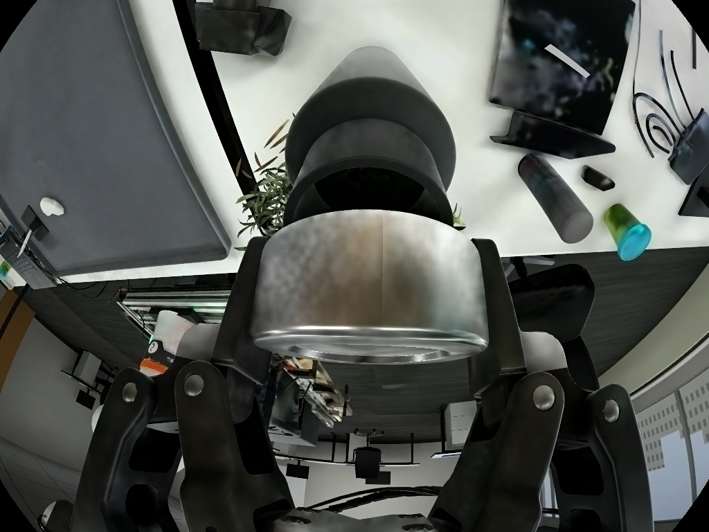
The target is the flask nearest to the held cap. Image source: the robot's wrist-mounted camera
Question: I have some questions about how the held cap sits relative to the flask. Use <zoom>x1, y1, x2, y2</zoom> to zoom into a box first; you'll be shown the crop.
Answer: <zoom>250, 100, 580, 430</zoom>
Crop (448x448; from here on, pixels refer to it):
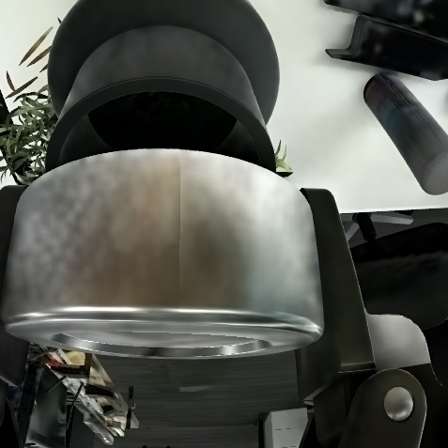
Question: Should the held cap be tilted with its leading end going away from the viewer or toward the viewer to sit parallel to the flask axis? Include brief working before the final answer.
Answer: If it were straight, the held cap would be seen about 48° from end-on
It's seen about 67° from end-on
Its tail end leans 67 - 48 = 19° away from the viewer, so its leading end points toward the viewer
Answer: Away
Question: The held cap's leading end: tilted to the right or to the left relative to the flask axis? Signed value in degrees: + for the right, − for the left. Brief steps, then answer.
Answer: Leading end at (163, 231)
20 mm back along its center line: (160, 333)
If it were straight, that would be at (160, 321)
The difference has a component of 0.8 px to the right
At about 5.79 px/mm, that's 0.8 / 5.79 = 0.1 mm
Its tail end leans asin(0.1 / 20) = 0° that way
Answer: 0
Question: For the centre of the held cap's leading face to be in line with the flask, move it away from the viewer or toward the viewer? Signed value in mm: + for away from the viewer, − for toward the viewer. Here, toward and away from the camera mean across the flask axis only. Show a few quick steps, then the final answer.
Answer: Leading end at (163, 231), flask at (159, 184)
Gap along the axis ≈ 10.5 mm
Pushed straight on, it lands at (165, 194)
Its miss has a component of 10.6 px away from the viewer
Scale that way ≈ 3.48 px/mm
Offset = 10.6 / 3.48 = 3.0 mm
Answer: -3.0
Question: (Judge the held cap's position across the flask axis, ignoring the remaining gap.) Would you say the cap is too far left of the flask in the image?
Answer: No
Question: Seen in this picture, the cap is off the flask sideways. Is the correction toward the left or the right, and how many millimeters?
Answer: Toward the left, 1.2 mm
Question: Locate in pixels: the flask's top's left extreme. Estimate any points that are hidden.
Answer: (45, 181)
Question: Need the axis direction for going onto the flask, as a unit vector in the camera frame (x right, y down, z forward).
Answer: [0.06, -0.74, 0.67]
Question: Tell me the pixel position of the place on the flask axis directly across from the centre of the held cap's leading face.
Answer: (158, 220)
